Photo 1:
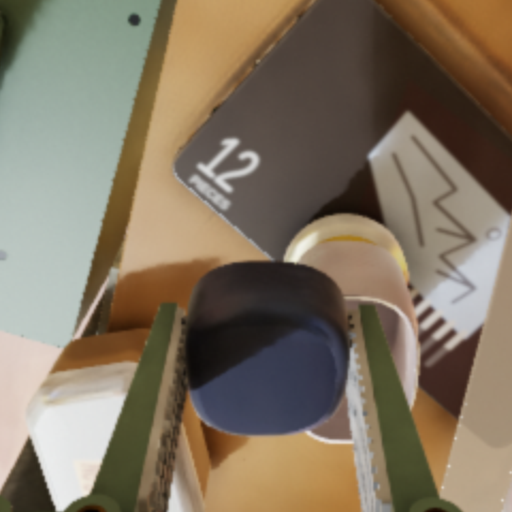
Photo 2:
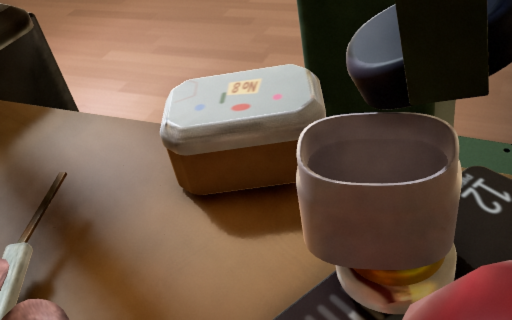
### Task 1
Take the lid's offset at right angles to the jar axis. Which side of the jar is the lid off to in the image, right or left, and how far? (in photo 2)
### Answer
Right, 22.3 mm

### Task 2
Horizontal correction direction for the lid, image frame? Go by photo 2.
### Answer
left

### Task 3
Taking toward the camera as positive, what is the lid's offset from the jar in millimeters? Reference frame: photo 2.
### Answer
-28.2 mm

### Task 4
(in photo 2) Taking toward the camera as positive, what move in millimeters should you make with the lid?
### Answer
28.2 mm

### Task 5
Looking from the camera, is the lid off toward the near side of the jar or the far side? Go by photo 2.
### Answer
Far side

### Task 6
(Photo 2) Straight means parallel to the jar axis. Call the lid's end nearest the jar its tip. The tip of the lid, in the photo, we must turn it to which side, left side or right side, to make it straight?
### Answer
left

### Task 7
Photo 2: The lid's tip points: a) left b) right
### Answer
b
